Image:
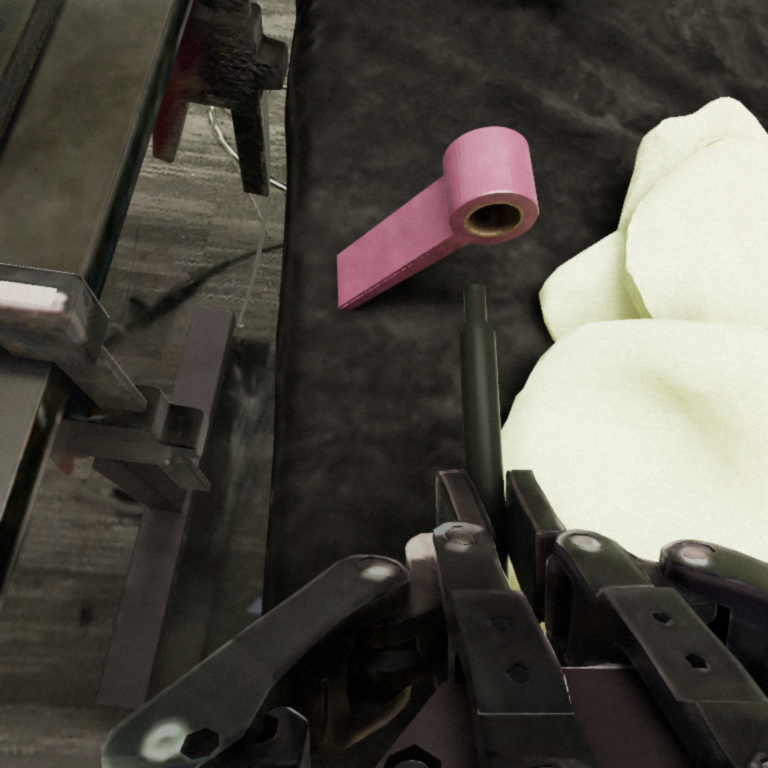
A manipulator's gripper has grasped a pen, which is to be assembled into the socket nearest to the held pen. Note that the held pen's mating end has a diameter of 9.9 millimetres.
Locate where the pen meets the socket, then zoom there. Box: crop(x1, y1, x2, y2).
crop(340, 180, 580, 420)
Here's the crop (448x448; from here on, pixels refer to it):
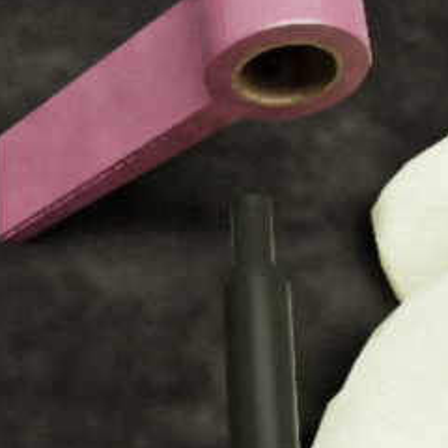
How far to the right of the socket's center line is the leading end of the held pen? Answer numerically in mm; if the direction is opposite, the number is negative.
-7.7
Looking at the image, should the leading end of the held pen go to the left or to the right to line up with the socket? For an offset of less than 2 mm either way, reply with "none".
Right
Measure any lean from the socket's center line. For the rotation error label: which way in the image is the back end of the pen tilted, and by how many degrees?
Left, 4°
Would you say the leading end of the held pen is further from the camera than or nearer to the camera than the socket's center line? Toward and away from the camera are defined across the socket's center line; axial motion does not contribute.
Further
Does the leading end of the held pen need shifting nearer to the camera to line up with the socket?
Yes
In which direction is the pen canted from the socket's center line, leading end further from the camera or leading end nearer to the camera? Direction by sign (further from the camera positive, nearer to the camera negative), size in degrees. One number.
-11
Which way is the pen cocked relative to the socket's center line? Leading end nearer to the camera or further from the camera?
Nearer
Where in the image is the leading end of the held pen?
[250, 200]
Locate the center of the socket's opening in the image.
[287, 74]
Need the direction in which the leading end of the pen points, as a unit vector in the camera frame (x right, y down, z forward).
[-0.03, -0.99, 0.16]
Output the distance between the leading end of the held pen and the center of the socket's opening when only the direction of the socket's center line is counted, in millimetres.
17.8 mm
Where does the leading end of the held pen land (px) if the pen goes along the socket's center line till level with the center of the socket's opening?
[238, 99]
